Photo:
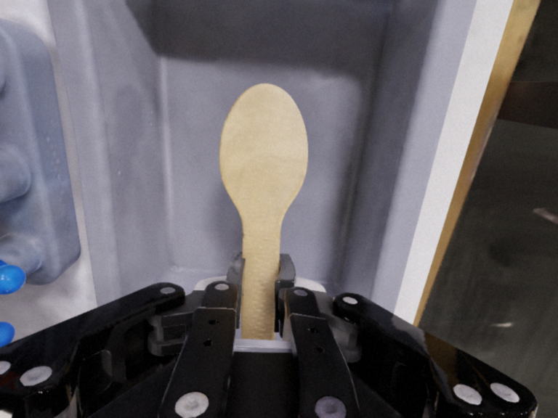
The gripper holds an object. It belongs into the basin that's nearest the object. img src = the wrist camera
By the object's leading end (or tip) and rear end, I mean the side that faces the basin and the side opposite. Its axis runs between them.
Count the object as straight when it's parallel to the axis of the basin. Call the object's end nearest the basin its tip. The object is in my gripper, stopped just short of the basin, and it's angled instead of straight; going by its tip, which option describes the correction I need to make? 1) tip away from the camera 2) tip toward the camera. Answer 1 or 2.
2
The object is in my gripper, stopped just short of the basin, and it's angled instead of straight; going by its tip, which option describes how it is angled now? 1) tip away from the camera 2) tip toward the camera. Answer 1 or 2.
1
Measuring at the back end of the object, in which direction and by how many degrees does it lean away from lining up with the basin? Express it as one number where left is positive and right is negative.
-2°
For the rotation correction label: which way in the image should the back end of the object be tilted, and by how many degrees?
Left, 2°
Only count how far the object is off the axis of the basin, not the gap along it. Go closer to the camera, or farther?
Closer.
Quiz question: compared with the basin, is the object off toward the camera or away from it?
Away from it
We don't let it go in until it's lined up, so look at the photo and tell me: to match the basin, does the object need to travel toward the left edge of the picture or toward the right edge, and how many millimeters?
Toward the left edge, 18 mm
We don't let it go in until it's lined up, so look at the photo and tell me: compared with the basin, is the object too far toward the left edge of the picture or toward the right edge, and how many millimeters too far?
Toward the right edge, 18 mm
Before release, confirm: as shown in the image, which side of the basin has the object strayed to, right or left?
Right
